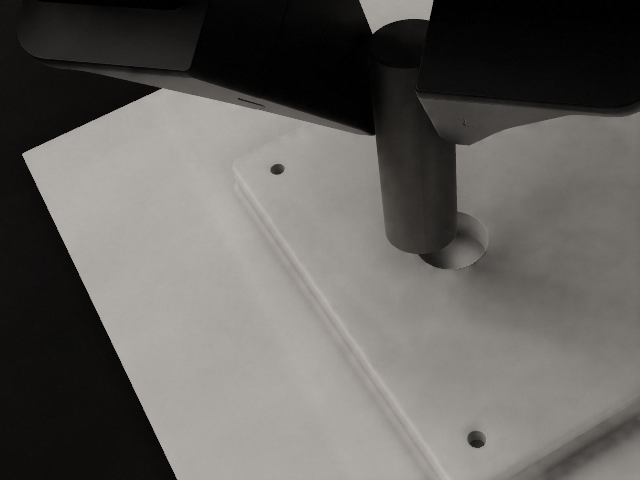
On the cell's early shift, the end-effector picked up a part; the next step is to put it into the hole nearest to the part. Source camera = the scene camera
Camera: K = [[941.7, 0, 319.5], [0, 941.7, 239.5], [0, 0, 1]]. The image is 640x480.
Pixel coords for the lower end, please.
(421, 229)
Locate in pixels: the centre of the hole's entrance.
(450, 239)
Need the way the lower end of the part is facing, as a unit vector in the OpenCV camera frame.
[0.12, 0.70, 0.70]
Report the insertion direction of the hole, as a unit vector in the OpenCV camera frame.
[0.14, 0.61, 0.78]
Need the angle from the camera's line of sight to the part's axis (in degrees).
45°
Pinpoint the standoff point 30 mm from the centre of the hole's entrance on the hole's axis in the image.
(446, 152)
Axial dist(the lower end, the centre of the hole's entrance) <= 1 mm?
No
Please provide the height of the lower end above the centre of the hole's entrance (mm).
13.2 mm
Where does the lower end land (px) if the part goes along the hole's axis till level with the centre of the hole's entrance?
(424, 264)
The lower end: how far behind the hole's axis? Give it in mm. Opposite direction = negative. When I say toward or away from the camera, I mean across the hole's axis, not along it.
-6.9
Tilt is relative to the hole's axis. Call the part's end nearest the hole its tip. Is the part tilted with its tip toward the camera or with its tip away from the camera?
It's tilted 7° with its tip toward the camera.
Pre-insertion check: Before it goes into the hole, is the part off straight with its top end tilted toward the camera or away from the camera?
Its top end is tilted 7° away from the camera.
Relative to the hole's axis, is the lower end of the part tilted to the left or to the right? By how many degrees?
Left, 1°
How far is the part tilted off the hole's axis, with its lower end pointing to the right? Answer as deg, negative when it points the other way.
-1
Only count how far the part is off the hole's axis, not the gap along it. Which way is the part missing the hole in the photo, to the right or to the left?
It's missing it to the left.
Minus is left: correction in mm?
6.5 mm
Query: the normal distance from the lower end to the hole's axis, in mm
9.5 mm
